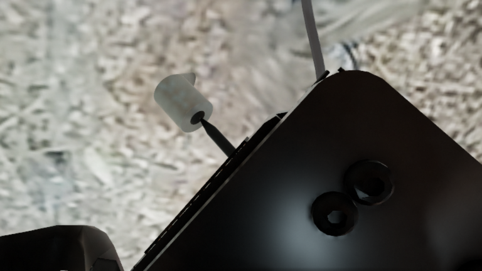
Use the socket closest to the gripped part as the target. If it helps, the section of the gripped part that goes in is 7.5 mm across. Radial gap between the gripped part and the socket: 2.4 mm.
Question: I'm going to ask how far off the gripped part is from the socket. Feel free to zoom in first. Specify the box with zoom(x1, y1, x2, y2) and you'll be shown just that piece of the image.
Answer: zoom(170, 70, 270, 170)
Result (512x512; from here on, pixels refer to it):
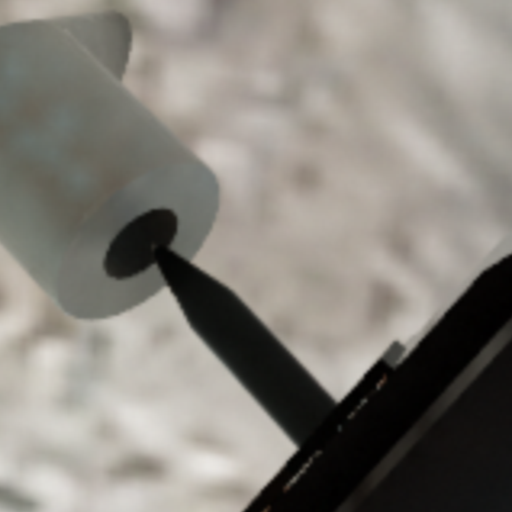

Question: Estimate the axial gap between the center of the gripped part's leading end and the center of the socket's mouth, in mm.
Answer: 0.4

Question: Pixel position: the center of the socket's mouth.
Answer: [141, 244]

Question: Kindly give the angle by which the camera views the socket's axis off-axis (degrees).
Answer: 59.7

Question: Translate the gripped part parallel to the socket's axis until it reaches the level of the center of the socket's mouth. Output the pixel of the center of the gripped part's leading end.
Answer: [150, 242]

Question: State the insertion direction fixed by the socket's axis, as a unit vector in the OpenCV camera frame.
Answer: [-0.68, -0.65, 0.33]

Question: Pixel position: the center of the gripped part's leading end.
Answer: [151, 243]

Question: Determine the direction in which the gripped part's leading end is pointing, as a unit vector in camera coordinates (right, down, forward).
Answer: [-0.64, -0.66, 0.39]

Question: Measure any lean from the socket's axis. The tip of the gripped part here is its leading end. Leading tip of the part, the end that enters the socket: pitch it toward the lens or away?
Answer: Toward the lens

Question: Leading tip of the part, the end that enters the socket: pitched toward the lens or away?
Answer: Away

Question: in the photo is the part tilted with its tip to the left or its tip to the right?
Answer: right

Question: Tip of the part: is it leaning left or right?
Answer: Right.

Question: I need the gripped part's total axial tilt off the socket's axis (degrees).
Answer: 3.6
